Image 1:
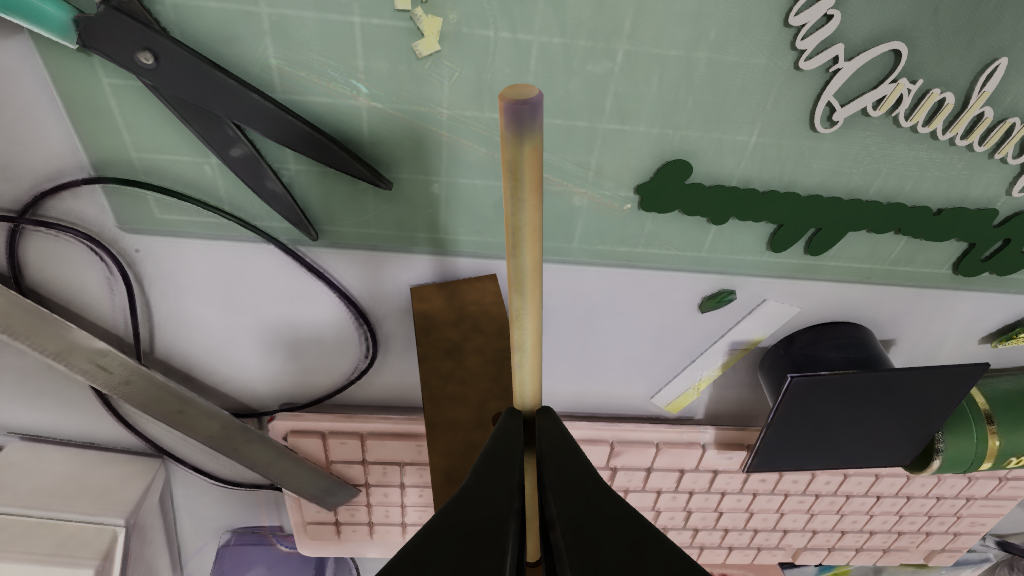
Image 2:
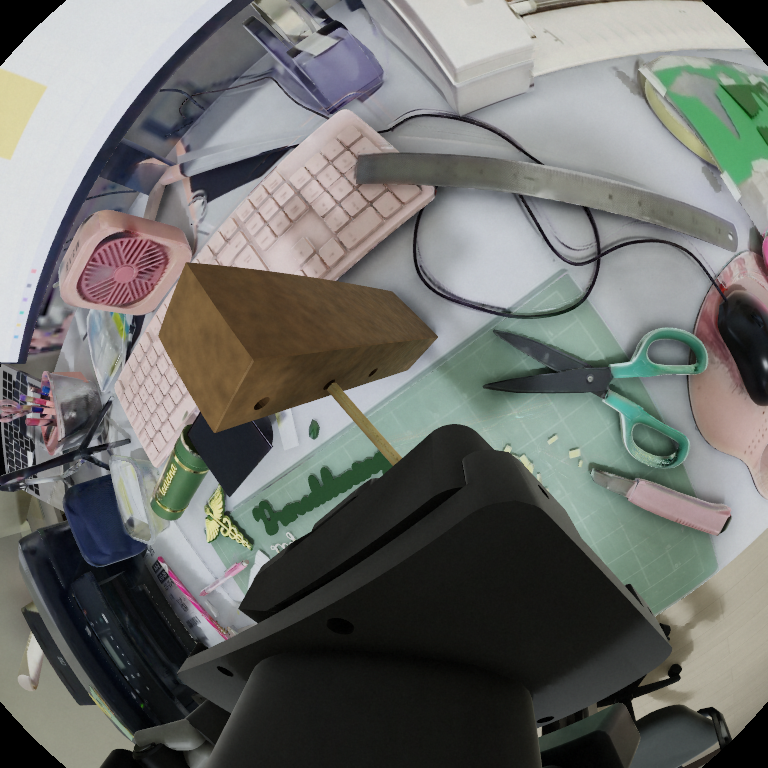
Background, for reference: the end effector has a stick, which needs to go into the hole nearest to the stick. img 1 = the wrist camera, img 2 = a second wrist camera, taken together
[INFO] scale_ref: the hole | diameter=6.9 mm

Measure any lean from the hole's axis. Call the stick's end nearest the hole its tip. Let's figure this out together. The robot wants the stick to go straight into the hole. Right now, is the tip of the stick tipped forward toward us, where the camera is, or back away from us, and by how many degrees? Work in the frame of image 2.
Forward toward us, 2 degrees.
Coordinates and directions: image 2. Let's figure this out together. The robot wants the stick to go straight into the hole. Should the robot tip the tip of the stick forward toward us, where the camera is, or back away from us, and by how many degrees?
Back away from us, 2 degrees.
